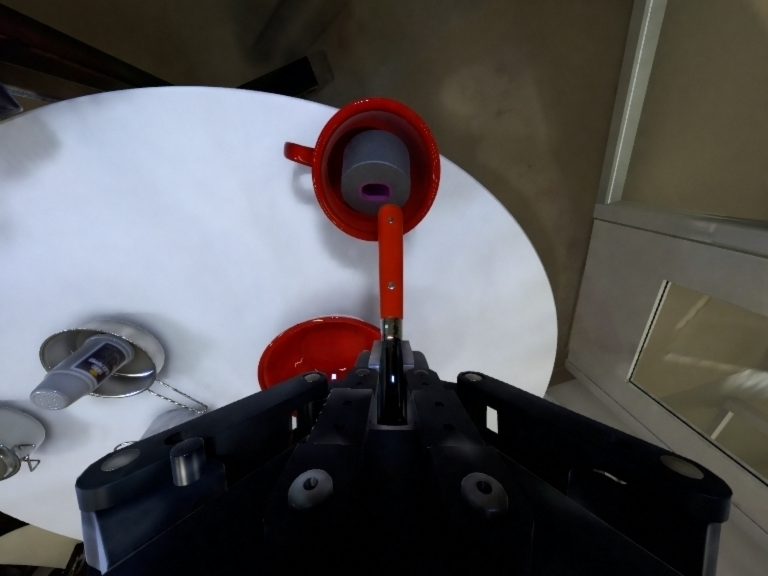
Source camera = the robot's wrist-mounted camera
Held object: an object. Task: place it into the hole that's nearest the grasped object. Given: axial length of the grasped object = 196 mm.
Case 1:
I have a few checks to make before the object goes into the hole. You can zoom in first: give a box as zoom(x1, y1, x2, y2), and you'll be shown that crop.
zoom(320, 150, 460, 290)
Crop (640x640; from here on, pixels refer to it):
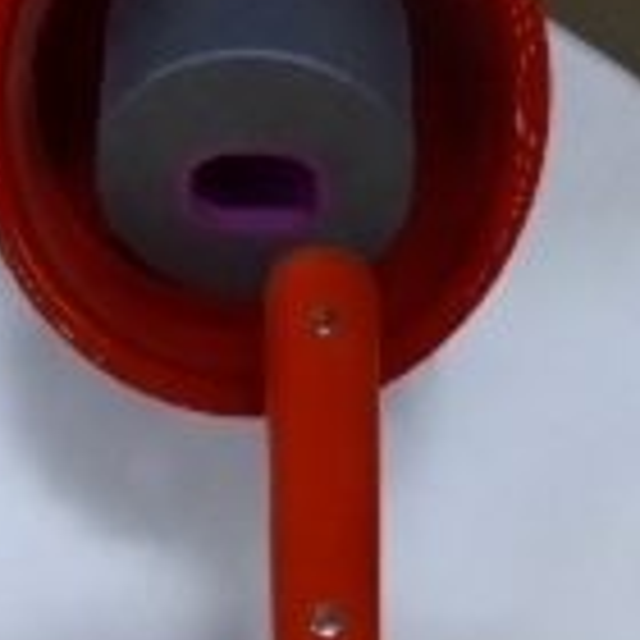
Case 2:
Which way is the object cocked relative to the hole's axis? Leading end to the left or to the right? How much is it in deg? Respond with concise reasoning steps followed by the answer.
Leading end at (320, 257)
50 mm back along its center line: (324, 525)
If it were straight, that would be at (320, 525)
The difference has a component of 4.2 px to the right
At about 6.95 px/mm, that's 4.2 / 6.95 = 0.6 mm
Its back end leans asin(0.6 / 50) = 1° that way, so its leading end points to the left
Final answer: left, 1°
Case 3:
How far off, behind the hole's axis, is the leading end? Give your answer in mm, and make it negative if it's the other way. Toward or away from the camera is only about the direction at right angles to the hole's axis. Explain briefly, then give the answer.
Leading end at (320, 257), hole at (254, 193)
Gap along the axis ≈ 11.9 mm
Pushed straight in, it lands at (320, 202)
Its miss has a component of 7.2 px away from the viewer
Scale that way ≈ 4.61 px/mm
Offset = 7.2 / 4.61 = 1.6 mm
Final answer: 1.6
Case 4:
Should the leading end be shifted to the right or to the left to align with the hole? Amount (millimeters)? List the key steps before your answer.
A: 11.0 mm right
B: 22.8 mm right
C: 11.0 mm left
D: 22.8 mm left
Leading end at (320, 257), hole at (254, 193)
Gap along the axis ≈ 11.9 mm
Pushed straight in, it lands at (320, 202)
Its miss has a component of 66.4 px to the right
Scale that way ≈ 6.03 px/mm
Offset = 66.4 / 6.03 = 11.0 mm
Final answer: C
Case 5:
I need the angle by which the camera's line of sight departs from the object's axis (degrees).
47°
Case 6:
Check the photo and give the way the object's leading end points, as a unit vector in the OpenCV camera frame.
[0.00, -0.91, 0.42]
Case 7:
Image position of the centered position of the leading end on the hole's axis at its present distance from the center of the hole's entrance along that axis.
(252, 248)
